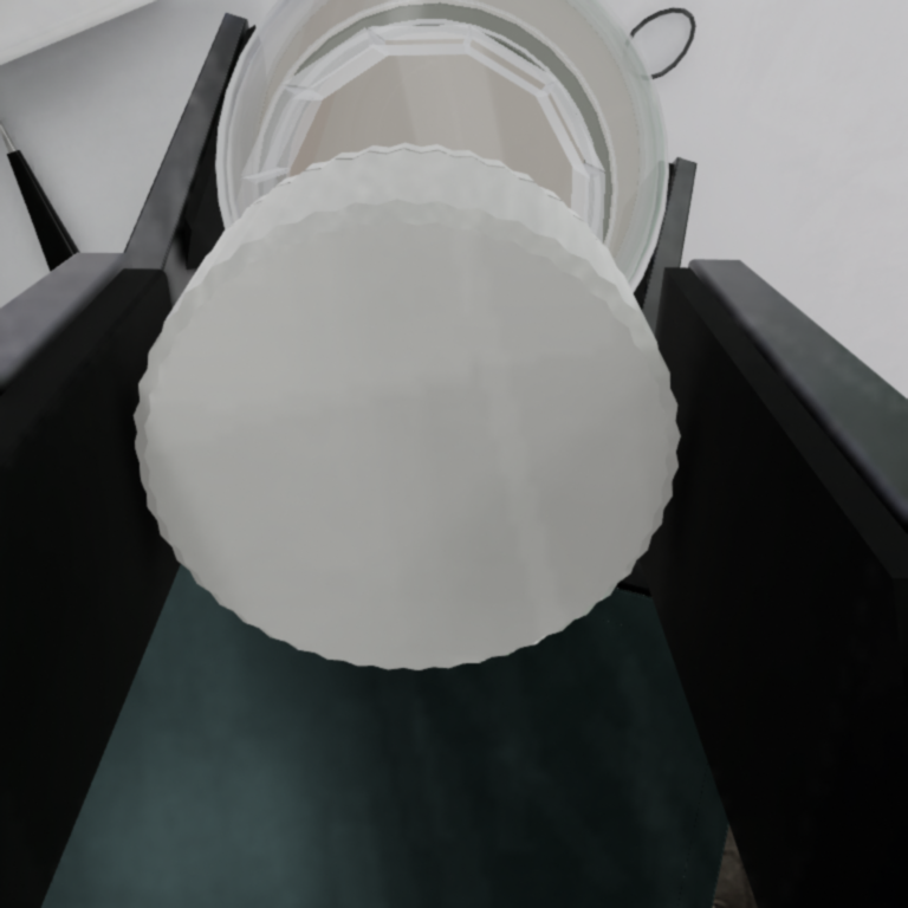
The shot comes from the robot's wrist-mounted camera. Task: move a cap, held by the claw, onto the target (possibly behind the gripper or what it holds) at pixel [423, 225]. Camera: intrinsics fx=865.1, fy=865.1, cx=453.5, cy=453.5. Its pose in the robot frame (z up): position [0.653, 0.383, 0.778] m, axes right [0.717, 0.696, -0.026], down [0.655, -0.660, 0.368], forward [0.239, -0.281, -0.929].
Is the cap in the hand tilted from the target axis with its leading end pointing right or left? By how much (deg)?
left, 2.6°

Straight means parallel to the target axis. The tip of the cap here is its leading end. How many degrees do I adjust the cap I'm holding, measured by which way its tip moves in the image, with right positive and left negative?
2.6°

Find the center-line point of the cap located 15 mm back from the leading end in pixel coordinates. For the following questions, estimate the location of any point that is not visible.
(410, 454)

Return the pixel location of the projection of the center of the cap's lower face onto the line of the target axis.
(418, 234)

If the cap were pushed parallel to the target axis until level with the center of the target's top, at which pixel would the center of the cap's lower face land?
(418, 350)

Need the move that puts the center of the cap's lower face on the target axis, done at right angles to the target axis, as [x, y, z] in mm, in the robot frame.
[-7.6, 8.7, 0.0]

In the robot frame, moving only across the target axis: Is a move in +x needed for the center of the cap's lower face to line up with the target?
no

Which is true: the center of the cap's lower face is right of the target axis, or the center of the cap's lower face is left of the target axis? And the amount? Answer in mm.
left, 0.6 mm

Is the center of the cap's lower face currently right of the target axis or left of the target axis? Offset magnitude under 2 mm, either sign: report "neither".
neither

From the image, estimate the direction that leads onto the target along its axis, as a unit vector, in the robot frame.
[0.00, 0.00, -1.00]

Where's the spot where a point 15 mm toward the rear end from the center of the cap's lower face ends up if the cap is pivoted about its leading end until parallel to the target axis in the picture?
(399, 425)

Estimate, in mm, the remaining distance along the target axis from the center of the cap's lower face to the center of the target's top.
Unclear from nearly end-on: probably 0 to 11 mm. A side view would help.

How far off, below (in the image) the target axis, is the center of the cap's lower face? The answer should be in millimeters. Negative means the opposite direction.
+11.5

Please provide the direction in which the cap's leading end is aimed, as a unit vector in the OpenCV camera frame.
[-0.02, -0.51, 0.86]

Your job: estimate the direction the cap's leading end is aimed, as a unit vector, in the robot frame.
[-0.14, 0.08, -0.99]

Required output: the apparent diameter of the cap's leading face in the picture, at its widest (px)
439 px

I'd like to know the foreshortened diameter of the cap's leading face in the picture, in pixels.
400 px

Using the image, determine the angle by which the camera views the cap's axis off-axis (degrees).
24.9°

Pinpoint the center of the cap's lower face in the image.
(414, 367)

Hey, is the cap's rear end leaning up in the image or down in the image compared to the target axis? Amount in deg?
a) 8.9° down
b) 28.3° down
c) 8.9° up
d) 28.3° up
a

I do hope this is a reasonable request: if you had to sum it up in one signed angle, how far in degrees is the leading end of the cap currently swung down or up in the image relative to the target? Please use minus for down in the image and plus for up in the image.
+8.9°

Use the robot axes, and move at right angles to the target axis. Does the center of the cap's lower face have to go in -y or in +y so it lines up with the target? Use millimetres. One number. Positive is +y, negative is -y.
+8.7

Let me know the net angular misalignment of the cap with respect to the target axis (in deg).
9.3°
